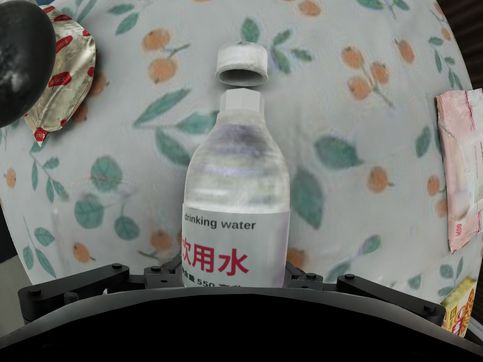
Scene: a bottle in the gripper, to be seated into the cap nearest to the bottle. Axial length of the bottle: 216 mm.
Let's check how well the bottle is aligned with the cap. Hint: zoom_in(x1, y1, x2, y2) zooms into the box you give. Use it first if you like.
zoom_in(110, 60, 330, 280)
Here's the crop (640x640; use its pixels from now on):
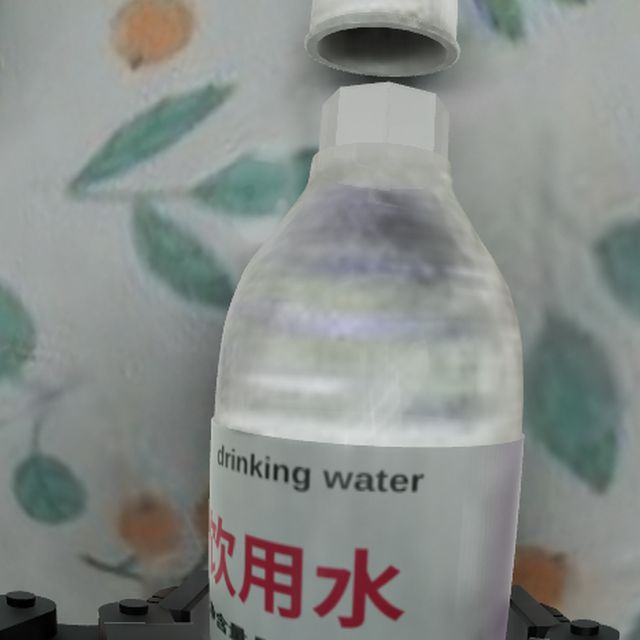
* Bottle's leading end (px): [386, 107]
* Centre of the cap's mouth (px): [382, 52]
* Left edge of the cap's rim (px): [316, 49]
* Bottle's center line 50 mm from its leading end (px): [372, 355]
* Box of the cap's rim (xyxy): [317, 26, 447, 73]
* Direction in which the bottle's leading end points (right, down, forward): [0.05, -1.00, 0.01]
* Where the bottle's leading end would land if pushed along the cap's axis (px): [389, 54]
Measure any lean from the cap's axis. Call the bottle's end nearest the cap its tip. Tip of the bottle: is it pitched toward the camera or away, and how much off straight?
Away, 6.0°
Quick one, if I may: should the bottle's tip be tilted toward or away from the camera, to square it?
Toward
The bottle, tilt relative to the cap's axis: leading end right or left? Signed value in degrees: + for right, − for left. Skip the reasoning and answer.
-0.3
